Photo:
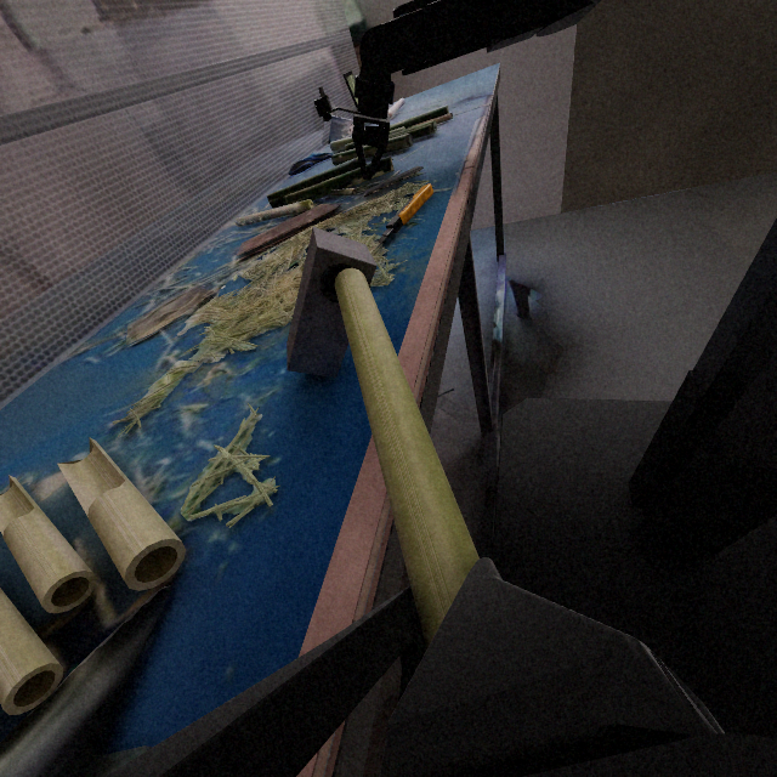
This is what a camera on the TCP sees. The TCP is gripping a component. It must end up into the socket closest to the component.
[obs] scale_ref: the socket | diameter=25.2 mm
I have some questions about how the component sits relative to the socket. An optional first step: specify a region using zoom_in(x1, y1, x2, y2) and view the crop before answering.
zoom_in(280, 230, 410, 360)
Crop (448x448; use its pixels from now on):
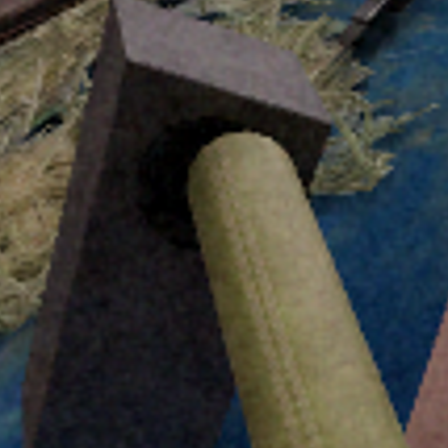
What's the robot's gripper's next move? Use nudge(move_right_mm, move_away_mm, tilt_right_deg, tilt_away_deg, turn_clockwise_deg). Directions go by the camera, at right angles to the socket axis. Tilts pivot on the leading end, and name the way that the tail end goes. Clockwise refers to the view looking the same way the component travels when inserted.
nudge(-6.4, 0.3, 0, -3, 0)
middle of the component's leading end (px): [242, 185]
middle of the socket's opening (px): [208, 187]
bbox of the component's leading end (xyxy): [187, 132, 296, 234]
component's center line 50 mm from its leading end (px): [290, 329]
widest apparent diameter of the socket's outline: 128 px
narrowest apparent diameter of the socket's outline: 120 px
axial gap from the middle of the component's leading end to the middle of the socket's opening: 4 mm
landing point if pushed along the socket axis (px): [239, 176]
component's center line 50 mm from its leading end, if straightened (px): [287, 315]
